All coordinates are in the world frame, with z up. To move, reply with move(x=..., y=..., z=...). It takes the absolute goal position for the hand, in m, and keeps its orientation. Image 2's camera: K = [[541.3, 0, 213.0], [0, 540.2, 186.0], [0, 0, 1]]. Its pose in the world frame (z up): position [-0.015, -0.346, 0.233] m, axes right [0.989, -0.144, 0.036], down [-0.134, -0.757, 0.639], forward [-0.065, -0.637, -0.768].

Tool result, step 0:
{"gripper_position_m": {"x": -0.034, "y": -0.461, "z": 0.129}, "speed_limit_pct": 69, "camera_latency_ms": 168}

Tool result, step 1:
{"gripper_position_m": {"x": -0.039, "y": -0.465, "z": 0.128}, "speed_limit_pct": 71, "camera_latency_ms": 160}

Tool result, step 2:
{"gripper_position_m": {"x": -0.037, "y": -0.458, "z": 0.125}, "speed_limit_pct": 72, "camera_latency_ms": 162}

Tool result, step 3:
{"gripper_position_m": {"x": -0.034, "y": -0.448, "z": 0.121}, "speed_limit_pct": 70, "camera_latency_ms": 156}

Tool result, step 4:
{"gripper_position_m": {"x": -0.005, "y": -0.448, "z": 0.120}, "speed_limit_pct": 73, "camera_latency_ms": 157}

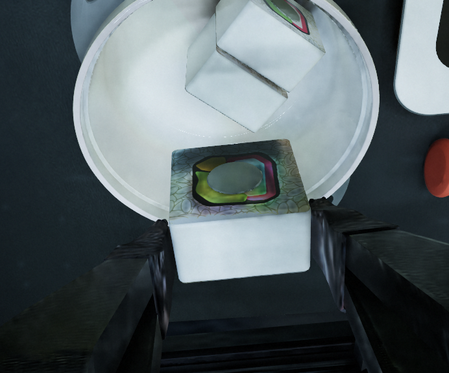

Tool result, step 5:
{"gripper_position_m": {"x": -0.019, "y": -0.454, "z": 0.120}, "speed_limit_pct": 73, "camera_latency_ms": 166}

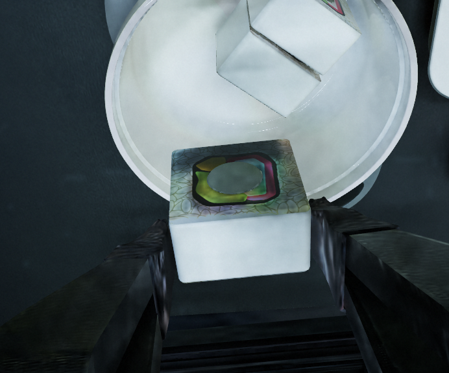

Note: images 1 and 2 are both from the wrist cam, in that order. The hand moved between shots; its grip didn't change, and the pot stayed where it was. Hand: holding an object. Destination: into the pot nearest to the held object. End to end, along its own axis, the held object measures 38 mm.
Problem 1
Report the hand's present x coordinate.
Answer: -0.019 m

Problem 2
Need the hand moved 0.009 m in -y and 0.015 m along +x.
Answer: move(x=-0.004, y=-0.463, z=0.120)

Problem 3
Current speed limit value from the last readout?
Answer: 73%
